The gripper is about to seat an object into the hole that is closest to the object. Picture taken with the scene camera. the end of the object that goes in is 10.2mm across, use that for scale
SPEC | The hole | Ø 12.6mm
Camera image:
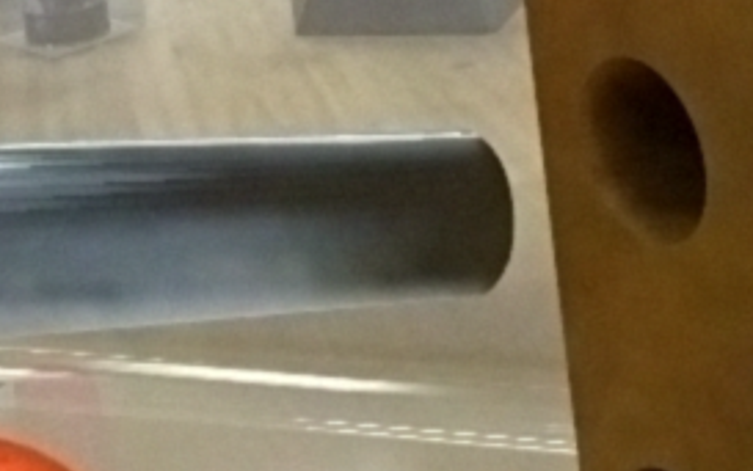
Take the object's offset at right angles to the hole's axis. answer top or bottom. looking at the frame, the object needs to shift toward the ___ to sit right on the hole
top

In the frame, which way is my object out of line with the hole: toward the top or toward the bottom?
bottom

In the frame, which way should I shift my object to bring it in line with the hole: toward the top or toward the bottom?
top

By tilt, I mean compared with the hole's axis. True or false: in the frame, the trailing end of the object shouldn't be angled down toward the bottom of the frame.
False

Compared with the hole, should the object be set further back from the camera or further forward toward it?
Further forward
